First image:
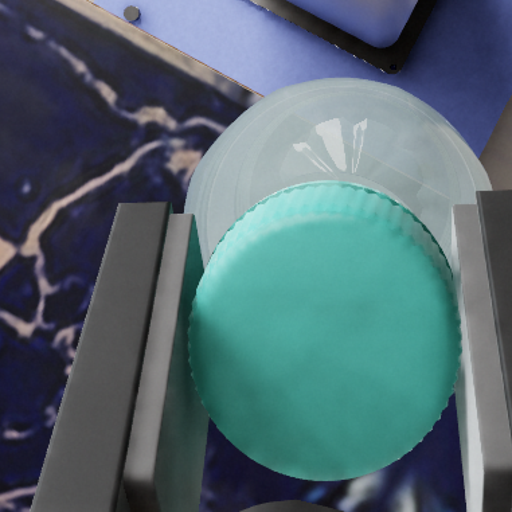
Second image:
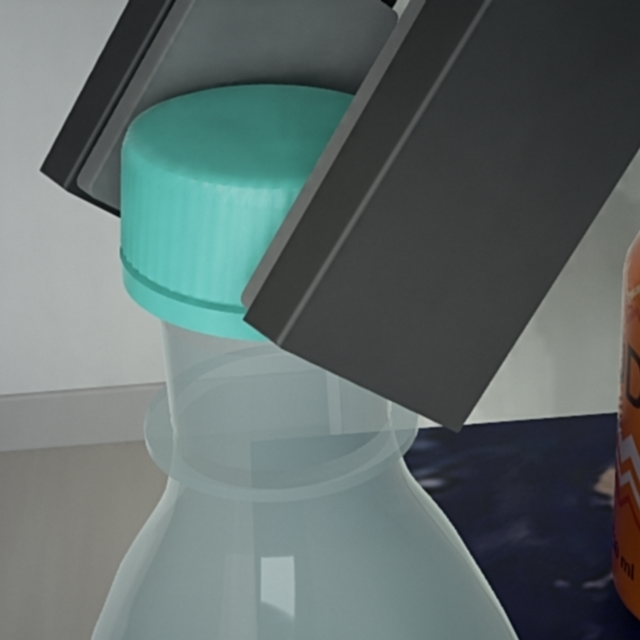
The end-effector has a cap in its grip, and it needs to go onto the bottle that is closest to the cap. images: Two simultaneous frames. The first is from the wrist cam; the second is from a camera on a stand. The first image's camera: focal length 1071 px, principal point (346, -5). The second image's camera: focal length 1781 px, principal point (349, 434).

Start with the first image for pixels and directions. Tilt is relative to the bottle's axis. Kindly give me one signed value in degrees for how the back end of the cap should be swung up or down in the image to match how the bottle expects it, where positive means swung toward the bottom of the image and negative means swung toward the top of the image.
-5°

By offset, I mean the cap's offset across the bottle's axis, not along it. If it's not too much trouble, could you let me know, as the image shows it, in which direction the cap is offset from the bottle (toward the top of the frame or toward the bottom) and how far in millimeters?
Toward the bottom of the frame, 0.6 mm

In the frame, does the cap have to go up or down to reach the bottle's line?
It has to go up in the frame.
